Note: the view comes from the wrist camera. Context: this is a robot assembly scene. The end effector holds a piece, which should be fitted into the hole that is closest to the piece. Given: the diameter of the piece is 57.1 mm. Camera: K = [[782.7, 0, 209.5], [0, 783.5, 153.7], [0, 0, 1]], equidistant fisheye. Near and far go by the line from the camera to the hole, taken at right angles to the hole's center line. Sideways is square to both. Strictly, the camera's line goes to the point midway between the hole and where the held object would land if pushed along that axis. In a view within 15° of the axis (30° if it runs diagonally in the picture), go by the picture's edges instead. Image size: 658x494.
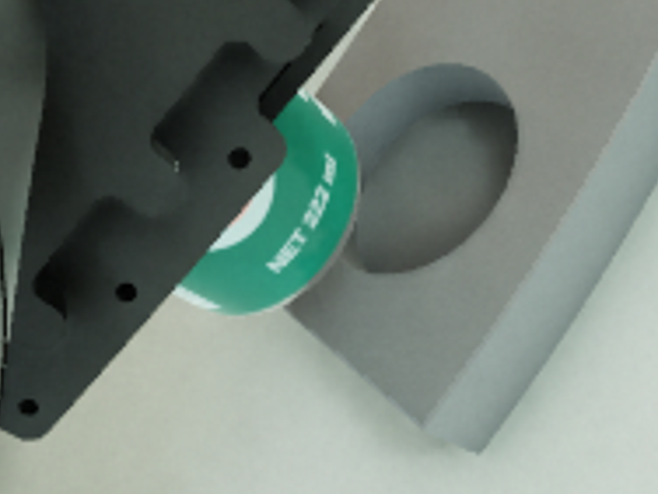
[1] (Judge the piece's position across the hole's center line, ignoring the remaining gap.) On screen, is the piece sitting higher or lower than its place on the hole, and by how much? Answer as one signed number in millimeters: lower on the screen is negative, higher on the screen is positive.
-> -31.4 mm

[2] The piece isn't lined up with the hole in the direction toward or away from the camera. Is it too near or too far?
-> Too far

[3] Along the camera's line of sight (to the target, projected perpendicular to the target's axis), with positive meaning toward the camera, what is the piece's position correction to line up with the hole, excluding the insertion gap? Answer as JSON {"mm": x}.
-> {"mm": 7.2}
